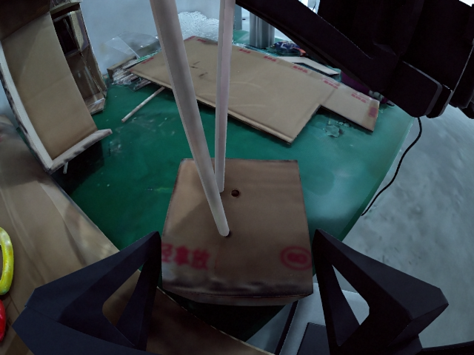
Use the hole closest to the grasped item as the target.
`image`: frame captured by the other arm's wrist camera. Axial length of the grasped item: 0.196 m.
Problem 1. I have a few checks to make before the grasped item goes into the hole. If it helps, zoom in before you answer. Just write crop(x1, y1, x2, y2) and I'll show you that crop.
crop(170, 110, 270, 210)
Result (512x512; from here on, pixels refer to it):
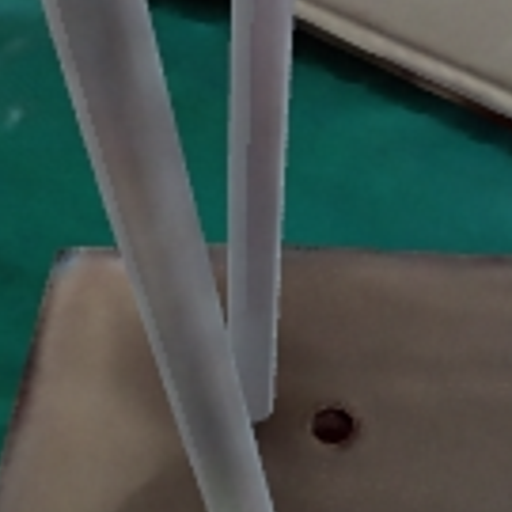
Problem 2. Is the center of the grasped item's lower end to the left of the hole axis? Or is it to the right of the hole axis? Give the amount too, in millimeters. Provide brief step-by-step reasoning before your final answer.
Bottom at (250, 409), hole at (332, 425)
Gap along the axis ≈ 0.6 mm
Pushed straight in, it lands at (250, 413)
Its miss has a component of 79.5 px to the left
Scale that way ≈ 9.71 px/mm
Offset = 79.5 / 9.71 = 8.2 mm
Answer: 8.2 mm left
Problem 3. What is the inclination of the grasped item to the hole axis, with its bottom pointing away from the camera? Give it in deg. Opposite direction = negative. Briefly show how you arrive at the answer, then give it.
If it were straight, the grasped item would be seen about 36° from end-on
It's seen about 39° from end-on
Its rear end leans 39 - 36 = 3° further from the camera, so its bottom points nearer to the camera
Answer: -3
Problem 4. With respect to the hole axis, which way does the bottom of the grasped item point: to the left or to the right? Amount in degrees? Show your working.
Bottom at (250, 409)
30 mm back along its center line: (256, 184)
If it were straight, that would be at (221, 196)
The difference has a component of 35.7 px to the right
At about 11.99 px/mm, that's 35.7 / 11.99 = 3.0 mm
Its rear end leans asin(3.0 / 30) = 6° that way, so its bottom points to the left
Answer: 6 degrees left
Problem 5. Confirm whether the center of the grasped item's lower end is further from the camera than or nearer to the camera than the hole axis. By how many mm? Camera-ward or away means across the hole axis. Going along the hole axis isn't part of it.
2.5 mm further
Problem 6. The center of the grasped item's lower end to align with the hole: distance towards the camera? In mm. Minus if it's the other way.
+2.5
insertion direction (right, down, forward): [0.02, 0.63, 0.77]
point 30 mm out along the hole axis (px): (322, 213)
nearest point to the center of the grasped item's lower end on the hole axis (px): (331, 422)
